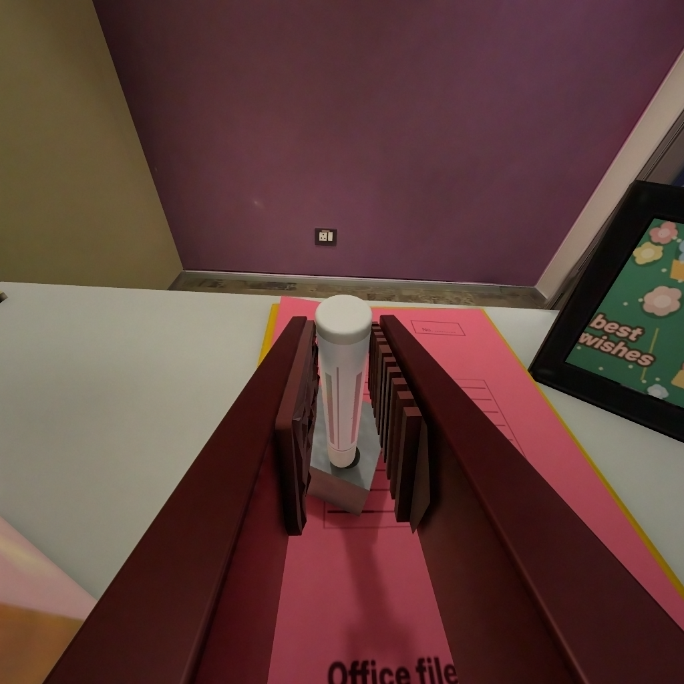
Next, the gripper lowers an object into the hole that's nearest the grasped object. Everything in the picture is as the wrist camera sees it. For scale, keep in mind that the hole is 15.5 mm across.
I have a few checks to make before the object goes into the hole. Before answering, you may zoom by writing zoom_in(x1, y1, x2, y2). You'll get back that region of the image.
zoom_in(290, 370, 410, 490)
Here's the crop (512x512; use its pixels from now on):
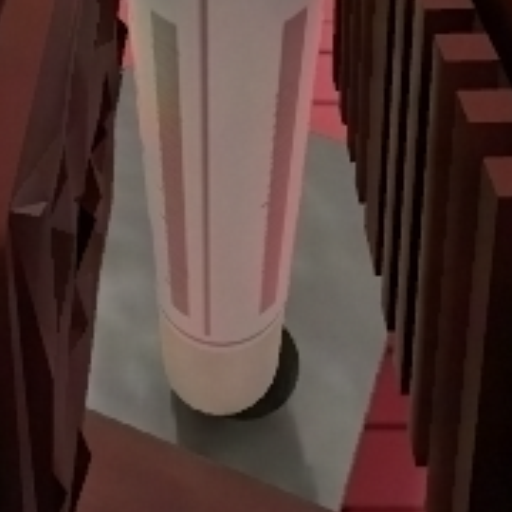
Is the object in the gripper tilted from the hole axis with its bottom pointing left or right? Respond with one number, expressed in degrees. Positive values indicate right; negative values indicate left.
3
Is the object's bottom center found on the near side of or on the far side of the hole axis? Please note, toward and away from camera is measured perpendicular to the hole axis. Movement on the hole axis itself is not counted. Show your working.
Bottom at (220, 356), hole at (240, 360)
Gap along the axis ≈ 4.5 mm
Pushed straight in, it lands at (217, 372)
Its miss has a component of 16.6 px to the near side
Scale that way ≈ 7.44 px/mm
Offset = 16.6 / 7.44 = 2.2 mm
Answer: near side
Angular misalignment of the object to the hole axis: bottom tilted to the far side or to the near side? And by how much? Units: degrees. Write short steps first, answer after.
Bottom at (220, 356)
50 mm back along its center line: (223, 180)
If it were straight, that would be at (261, 120)
The difference has a component of 62.4 px to the near side
At about 8.63 px/mm, that's 62.4 / 8.63 = 7.2 mm
Its upper end leans asin(7.2 / 50) = 8° that way, so its bottom points to the far side
Answer: far side, 8 degrees
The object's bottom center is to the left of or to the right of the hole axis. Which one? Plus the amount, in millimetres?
left, 2.6 mm
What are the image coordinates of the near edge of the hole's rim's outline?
(230, 418)
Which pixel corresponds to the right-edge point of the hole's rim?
(299, 373)
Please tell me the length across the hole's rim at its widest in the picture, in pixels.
120 px
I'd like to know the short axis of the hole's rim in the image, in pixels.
113 px
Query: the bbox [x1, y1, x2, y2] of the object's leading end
[163, 299, 277, 417]
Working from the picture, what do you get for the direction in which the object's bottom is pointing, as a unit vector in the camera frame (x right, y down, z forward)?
[-0.01, 0.64, 0.77]
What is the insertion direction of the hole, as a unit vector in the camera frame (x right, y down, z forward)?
[-0.08, 0.74, 0.67]
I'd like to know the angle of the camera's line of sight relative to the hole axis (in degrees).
26 degrees
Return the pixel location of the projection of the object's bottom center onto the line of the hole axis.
(244, 344)
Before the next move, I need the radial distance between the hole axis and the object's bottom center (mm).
3.5 mm
